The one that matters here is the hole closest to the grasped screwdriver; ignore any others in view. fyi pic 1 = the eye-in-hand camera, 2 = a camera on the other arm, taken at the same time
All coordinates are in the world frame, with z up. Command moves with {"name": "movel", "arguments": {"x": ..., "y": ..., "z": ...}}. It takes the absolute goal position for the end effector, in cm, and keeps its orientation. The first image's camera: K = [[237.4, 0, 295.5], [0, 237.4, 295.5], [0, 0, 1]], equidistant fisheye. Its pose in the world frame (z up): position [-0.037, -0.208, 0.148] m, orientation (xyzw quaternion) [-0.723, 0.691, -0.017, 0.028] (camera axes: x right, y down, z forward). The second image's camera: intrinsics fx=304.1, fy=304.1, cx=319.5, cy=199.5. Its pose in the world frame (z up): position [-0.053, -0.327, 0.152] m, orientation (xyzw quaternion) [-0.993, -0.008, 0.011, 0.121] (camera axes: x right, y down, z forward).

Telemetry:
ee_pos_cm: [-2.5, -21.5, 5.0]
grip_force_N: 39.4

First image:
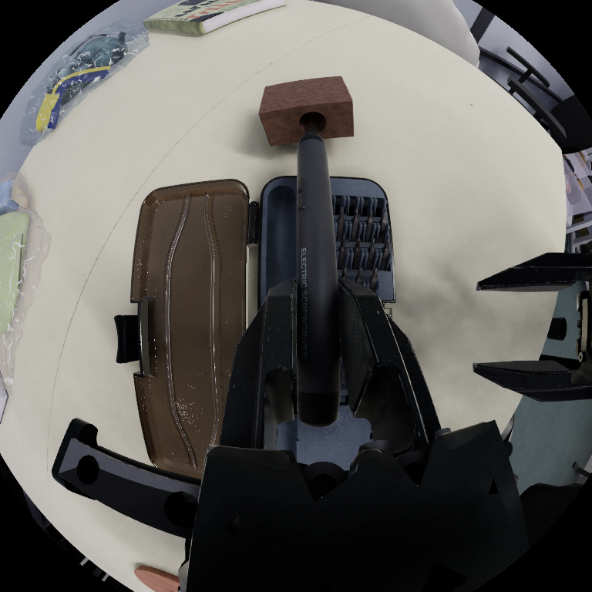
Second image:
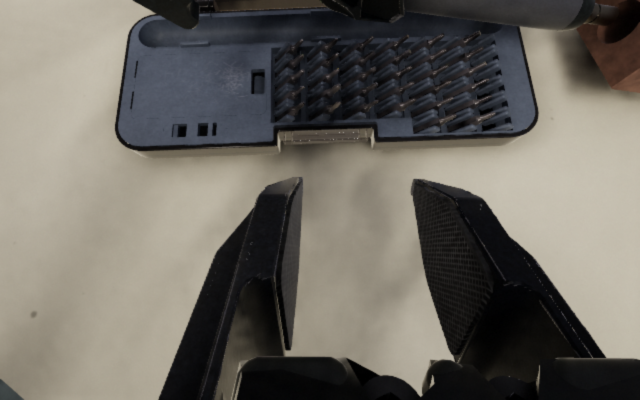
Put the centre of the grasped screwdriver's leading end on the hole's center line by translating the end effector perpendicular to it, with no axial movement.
{"name": "movel", "arguments": {"x": -2.5, "y": -21.7, "z": 5.0}}
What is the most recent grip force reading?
39.4 N
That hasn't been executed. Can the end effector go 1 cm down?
{"name": "movel", "arguments": {"x": -2.5, "y": -21.5, "z": 4.0}}
